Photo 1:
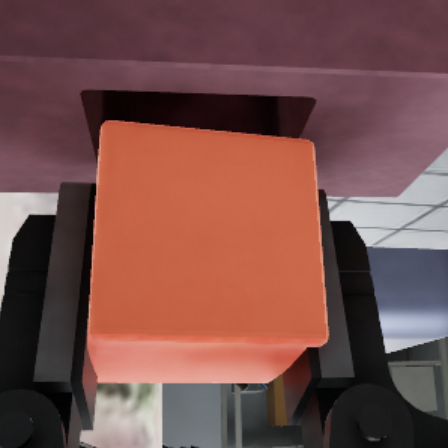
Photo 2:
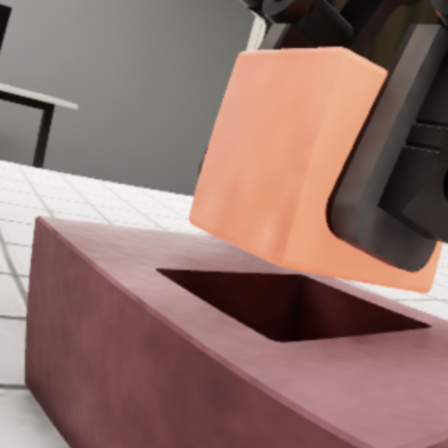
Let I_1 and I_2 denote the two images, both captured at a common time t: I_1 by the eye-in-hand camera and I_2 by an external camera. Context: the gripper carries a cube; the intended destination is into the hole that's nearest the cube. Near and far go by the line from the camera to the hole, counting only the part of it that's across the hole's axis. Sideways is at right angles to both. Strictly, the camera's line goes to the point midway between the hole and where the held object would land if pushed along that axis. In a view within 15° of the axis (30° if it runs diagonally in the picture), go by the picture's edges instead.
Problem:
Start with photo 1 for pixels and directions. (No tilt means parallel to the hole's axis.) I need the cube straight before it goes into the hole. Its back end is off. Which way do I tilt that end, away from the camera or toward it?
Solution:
Away from the camera.

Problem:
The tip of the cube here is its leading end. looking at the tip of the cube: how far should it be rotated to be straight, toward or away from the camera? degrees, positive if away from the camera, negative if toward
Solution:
-6°

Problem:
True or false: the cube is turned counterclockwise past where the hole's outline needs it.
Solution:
False

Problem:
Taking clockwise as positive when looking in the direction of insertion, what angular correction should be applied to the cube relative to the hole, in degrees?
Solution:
-7°

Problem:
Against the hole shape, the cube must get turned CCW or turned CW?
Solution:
CCW

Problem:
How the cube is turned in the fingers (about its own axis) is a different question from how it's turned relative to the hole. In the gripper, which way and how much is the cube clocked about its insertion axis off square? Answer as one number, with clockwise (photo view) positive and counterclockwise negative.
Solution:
6°

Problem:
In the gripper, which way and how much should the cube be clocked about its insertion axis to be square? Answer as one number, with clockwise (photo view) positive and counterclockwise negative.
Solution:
-6°

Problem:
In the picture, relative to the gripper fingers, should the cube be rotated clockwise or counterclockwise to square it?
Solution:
It should be rotated counterclockwise.

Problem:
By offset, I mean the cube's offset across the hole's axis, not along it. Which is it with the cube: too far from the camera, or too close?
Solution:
Too close to the camera, 2 mm.

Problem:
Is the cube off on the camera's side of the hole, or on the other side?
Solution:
the camera's side
